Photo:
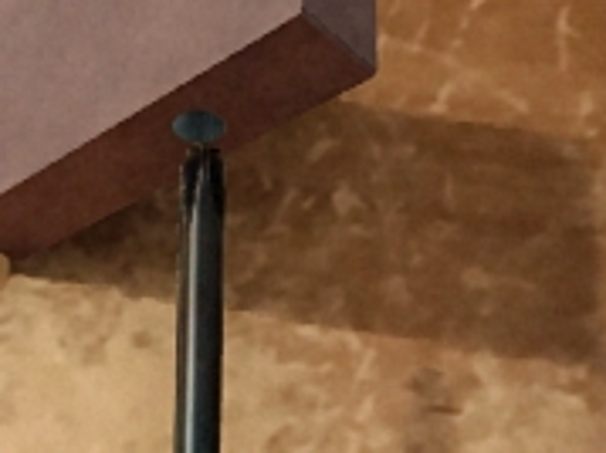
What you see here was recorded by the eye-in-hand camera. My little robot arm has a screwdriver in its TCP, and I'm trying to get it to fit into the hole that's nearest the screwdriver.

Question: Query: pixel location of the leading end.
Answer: [204, 147]

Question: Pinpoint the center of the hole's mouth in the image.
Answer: [198, 127]

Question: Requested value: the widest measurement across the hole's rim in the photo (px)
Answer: 51 px

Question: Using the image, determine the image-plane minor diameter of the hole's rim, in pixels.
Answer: 31 px

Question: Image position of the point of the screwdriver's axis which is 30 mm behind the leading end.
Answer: [196, 426]

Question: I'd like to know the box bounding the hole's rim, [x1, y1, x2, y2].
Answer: [173, 111, 224, 142]

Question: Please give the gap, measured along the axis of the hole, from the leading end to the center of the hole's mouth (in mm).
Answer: 4.0 mm

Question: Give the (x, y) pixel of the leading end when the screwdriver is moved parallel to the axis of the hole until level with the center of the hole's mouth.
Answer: [205, 114]

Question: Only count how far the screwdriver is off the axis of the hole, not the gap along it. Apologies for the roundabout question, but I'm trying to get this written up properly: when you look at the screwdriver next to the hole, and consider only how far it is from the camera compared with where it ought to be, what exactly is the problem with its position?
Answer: It's too close to the camera

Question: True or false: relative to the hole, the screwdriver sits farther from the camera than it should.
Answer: False

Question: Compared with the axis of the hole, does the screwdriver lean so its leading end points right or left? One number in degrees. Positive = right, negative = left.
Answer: 0

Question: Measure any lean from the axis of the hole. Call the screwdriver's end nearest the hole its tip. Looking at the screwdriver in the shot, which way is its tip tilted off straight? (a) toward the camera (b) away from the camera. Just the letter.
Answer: a

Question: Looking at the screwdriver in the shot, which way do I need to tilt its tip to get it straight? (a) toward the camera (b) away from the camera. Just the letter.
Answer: b
